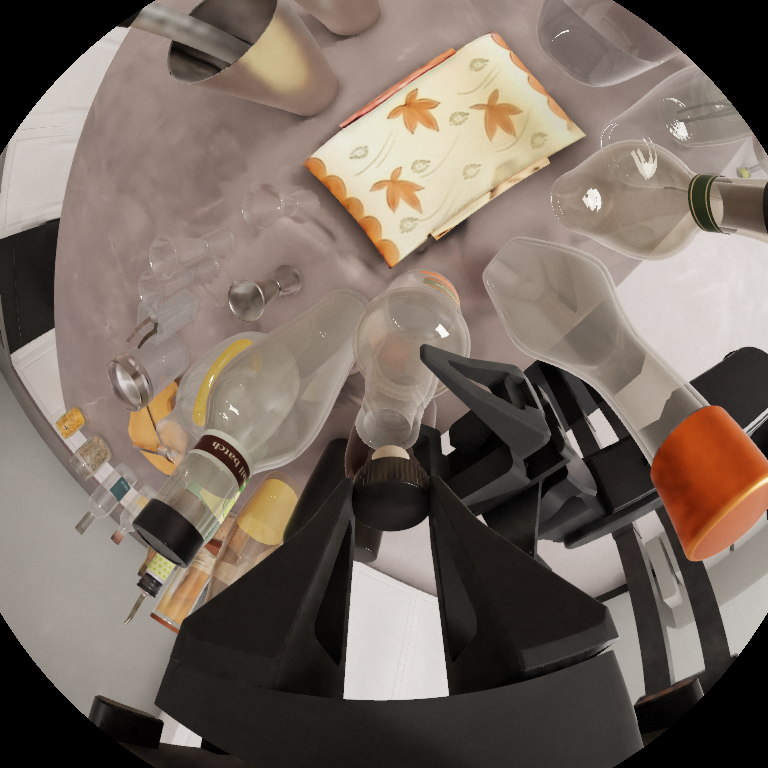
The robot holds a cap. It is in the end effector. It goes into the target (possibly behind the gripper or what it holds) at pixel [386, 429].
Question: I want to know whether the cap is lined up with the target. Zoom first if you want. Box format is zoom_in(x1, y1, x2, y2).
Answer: zoom_in(310, 380, 470, 540)
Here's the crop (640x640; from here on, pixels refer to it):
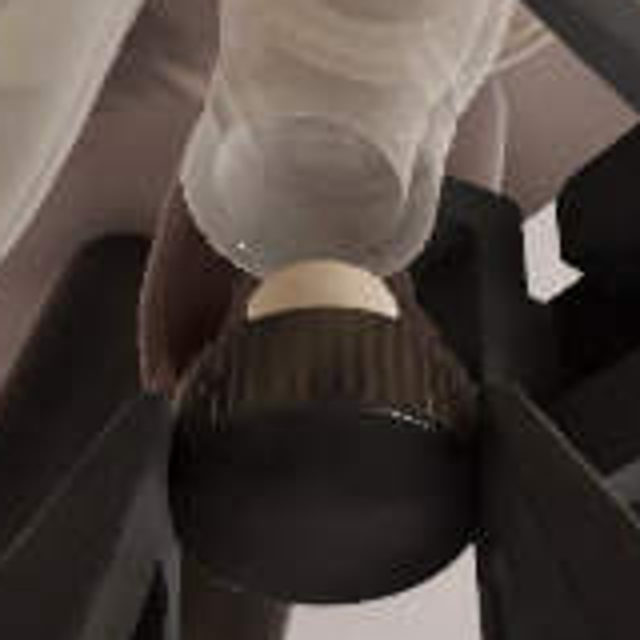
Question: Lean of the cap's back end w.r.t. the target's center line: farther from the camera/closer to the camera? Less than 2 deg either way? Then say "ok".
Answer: Closer
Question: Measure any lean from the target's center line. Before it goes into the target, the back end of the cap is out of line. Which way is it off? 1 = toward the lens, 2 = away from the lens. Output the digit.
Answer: 1
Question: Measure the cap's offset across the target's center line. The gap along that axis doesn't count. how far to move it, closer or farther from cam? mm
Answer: farther, 1.7 mm
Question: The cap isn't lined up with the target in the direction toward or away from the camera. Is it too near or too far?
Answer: Too near
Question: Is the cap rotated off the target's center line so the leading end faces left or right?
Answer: Left
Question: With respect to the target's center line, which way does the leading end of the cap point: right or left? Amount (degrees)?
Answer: 9.7 deg left
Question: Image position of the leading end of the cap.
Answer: (321, 314)
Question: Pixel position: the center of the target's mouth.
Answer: (305, 198)
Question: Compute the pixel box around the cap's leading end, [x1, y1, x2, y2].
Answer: [246, 255, 396, 368]
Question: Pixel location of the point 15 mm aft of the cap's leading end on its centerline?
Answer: (324, 417)
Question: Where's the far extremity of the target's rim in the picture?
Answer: (287, 269)
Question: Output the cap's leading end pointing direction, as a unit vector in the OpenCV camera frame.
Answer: [0.00, -0.44, 0.90]
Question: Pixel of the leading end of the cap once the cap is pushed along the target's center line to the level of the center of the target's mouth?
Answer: (350, 198)
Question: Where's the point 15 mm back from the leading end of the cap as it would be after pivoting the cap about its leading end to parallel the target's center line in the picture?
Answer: (294, 422)
